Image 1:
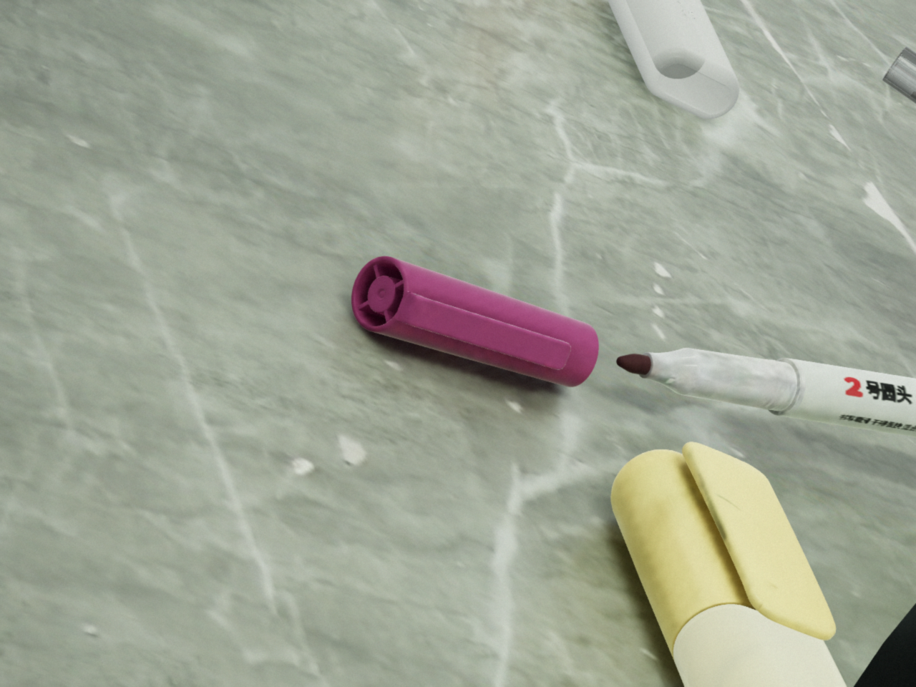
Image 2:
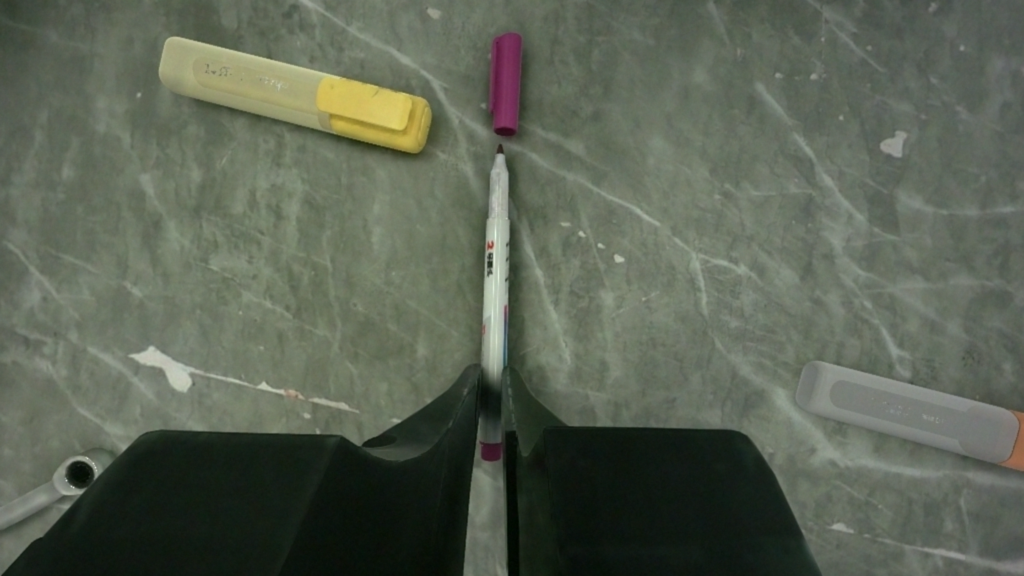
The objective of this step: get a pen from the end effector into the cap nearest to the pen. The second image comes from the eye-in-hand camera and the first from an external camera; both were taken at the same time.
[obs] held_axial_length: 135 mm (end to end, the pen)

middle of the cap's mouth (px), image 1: [577, 355]
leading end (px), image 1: [617, 360]
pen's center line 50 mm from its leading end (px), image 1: [845, 396]
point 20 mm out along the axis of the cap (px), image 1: [667, 382]
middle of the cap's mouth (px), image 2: [505, 131]
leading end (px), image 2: [500, 143]
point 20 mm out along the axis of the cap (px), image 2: [503, 176]
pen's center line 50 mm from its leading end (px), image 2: [497, 253]
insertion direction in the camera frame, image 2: [0.04, -1.00, -0.03]
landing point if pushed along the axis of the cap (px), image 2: [500, 129]
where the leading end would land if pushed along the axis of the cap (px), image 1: [588, 351]
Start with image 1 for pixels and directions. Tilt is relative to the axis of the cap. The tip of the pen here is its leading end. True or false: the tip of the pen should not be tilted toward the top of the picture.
False
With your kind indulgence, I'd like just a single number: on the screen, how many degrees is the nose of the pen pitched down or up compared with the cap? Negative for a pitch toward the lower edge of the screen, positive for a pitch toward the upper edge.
-7°
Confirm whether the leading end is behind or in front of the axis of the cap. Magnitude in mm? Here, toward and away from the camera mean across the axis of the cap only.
in front, 3 mm
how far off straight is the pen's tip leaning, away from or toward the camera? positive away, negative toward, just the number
+2°
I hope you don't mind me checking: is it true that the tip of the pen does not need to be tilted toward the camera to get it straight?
No
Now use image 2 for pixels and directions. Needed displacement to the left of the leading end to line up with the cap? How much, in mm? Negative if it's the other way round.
-2
